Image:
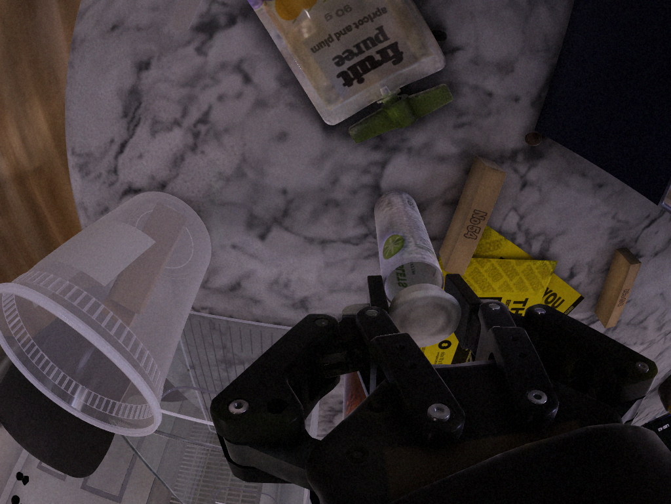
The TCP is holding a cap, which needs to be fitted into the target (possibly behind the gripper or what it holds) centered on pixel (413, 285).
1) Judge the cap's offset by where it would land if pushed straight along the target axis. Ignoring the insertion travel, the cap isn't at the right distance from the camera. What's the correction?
Bring it closer to the camera.

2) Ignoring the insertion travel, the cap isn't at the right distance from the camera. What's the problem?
It's too far from the camera.

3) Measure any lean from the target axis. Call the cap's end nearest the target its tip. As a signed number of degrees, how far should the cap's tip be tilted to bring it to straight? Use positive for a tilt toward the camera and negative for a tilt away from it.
-4°

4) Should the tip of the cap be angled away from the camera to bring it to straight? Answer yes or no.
yes
